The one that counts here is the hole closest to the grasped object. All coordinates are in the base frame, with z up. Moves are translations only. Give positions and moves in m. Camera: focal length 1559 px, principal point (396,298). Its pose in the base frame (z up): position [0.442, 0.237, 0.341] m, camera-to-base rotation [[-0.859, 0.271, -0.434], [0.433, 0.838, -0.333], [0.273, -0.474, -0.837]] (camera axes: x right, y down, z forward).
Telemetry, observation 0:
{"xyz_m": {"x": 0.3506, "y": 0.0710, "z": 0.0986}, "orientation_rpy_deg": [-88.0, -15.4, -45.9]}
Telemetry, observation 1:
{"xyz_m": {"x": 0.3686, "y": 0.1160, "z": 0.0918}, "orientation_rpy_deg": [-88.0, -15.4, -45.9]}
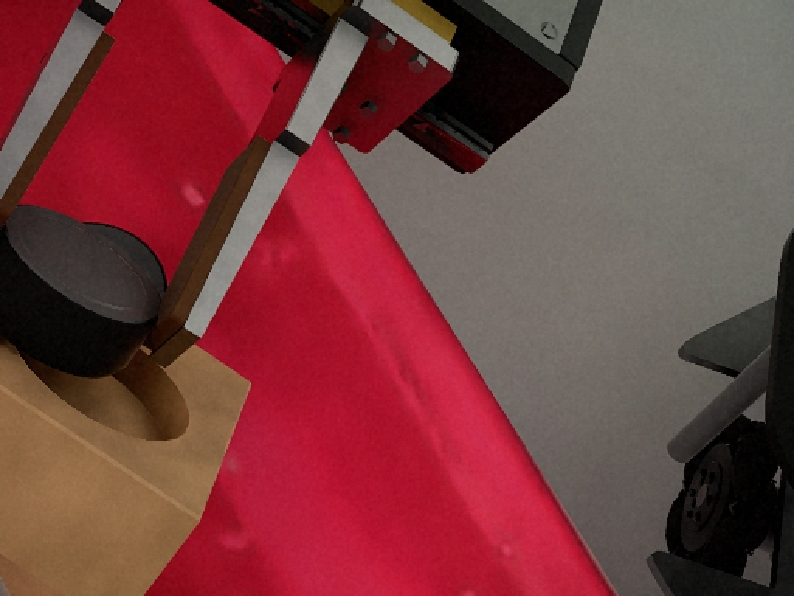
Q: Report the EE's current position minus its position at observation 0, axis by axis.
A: {"x": 0.0180, "y": 0.0450, "z": -0.0068}

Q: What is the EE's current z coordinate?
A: 0.0918 m

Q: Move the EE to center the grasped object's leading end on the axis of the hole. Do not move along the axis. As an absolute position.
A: {"x": 0.3613, "y": 0.1282, "z": 0.0909}

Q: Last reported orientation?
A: [-88.0, -15.4, -45.9]

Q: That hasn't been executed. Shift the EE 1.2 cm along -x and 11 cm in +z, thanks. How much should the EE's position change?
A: {"x": -0.0120, "y": 0.0000, "z": 0.1100}
